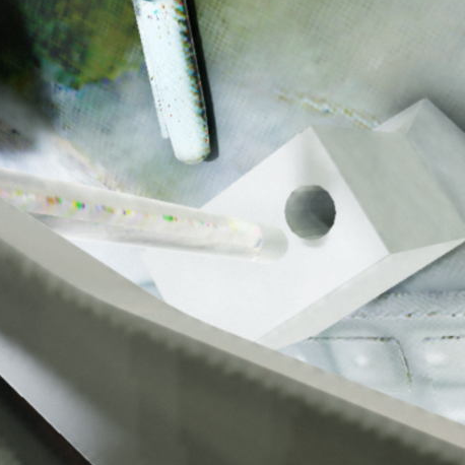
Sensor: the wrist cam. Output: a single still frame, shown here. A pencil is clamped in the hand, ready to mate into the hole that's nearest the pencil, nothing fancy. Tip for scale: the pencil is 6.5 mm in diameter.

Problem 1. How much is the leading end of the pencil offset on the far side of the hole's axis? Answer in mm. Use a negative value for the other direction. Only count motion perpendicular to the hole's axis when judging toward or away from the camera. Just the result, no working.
-1
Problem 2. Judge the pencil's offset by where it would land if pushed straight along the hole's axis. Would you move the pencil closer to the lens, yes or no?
No
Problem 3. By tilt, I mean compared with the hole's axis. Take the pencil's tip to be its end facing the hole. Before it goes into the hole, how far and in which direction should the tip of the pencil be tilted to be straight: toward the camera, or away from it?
3° toward the camera
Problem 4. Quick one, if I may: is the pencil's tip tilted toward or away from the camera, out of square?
Away
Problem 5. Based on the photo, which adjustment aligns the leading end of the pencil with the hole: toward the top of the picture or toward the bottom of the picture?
Up
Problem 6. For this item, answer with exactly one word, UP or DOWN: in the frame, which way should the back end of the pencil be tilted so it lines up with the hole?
DOWN
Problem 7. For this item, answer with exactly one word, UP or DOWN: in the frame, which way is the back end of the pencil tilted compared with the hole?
UP
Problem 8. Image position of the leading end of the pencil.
[276, 245]
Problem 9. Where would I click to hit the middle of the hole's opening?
[309, 212]
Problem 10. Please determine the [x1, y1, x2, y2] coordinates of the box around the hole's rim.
[284, 184, 335, 239]
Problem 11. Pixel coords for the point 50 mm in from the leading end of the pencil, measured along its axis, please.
[110, 216]
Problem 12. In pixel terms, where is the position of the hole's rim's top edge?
[306, 183]
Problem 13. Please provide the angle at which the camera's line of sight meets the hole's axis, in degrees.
24°
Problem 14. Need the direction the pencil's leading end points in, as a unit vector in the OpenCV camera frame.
[0.46, 0.10, 0.88]
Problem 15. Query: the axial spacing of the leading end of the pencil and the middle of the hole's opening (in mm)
17 mm
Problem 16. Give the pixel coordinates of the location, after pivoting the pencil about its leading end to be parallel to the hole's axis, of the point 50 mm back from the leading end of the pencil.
[100, 271]
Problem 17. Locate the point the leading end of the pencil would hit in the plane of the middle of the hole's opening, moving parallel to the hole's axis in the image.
[316, 239]
